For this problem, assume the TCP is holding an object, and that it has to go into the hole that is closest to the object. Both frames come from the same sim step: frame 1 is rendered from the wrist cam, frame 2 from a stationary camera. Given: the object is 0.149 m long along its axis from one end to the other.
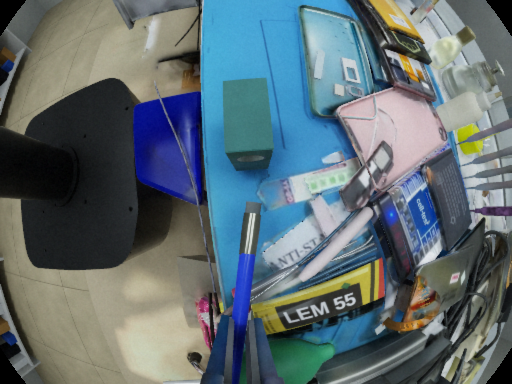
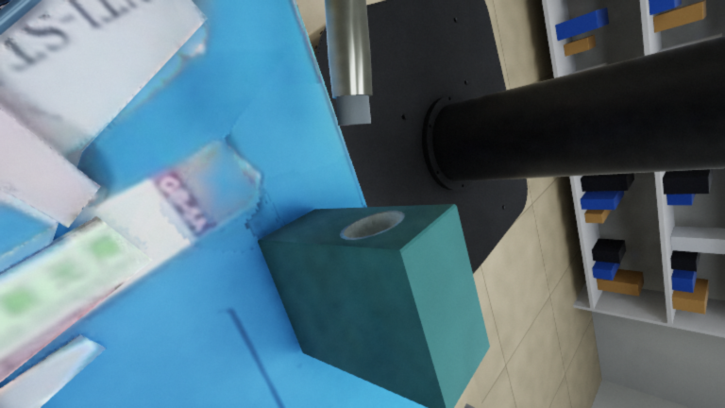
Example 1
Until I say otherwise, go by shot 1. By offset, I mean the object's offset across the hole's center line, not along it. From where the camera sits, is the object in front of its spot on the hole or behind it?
in front

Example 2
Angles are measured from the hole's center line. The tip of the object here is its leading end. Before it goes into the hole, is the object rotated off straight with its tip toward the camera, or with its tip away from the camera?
It's rotated with its tip away from the camera.

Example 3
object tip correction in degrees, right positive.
-11.2

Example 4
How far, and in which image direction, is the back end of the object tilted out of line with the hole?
11.2° to the left
